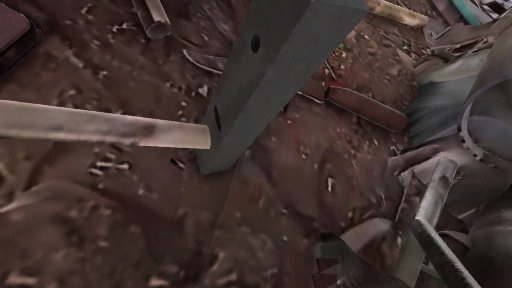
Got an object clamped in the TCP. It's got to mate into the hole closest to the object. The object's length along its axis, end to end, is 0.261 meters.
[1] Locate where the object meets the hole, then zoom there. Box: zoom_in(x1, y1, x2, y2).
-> zoom_in(120, 60, 270, 210)
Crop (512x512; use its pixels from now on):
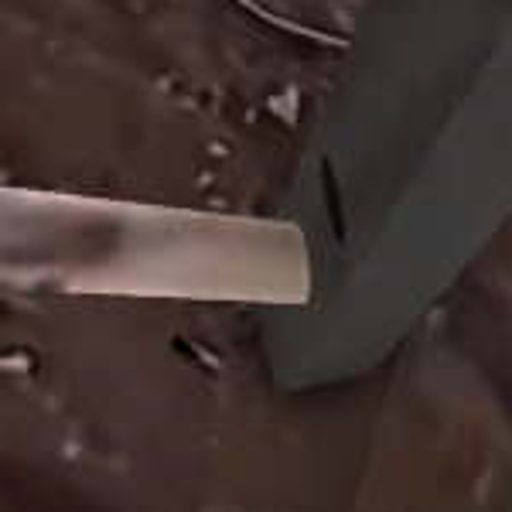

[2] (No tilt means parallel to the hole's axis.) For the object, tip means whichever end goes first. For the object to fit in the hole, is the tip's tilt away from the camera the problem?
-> Yes

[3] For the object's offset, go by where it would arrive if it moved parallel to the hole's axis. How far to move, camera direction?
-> 5.5 mm away from the camera.

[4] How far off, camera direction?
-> 5.5 mm too close to the camera.

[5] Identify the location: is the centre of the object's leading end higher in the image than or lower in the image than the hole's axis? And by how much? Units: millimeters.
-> Lower, 9.9 mm

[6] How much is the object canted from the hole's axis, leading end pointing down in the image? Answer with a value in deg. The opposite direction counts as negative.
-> +12

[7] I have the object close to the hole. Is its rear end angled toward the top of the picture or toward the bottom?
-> Top
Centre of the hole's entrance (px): (332, 200)
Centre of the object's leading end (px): (301, 263)
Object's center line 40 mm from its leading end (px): (36, 239)
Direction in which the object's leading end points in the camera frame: [0.74, 0.06, 0.67]
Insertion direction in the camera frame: [0.87, -0.14, 0.47]
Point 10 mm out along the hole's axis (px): (276, 205)
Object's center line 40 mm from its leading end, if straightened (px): (28, 299)
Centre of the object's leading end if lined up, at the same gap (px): (283, 204)
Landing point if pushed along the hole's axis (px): (351, 256)
